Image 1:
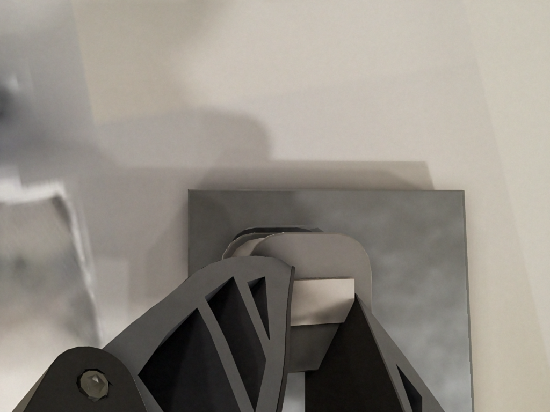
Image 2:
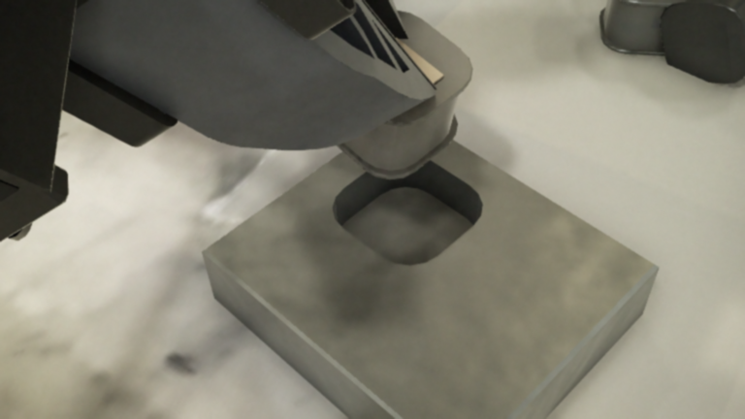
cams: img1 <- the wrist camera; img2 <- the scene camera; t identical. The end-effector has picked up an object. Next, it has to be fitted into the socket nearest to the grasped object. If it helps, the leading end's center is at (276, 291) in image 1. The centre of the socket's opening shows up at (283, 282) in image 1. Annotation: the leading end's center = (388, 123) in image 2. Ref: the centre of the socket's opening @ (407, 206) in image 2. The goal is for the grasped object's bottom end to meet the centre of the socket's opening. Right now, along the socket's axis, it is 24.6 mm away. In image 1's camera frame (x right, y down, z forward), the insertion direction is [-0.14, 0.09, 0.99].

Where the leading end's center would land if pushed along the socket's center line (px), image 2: (389, 196)
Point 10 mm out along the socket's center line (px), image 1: (289, 284)
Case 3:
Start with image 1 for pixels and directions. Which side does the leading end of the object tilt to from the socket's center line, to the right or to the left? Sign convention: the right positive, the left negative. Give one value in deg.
-11
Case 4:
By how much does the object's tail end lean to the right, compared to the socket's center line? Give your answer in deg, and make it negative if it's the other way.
11
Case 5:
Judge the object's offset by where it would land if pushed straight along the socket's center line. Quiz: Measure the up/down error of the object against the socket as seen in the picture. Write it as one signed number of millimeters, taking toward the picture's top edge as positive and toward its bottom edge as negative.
-0.8 mm
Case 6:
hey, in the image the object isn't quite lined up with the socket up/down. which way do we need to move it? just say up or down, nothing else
up
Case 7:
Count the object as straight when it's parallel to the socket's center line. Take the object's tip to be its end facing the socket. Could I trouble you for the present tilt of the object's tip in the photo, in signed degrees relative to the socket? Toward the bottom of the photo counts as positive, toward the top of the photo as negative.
-2°
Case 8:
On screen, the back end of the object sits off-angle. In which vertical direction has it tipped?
Down
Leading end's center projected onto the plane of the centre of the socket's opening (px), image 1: (264, 285)
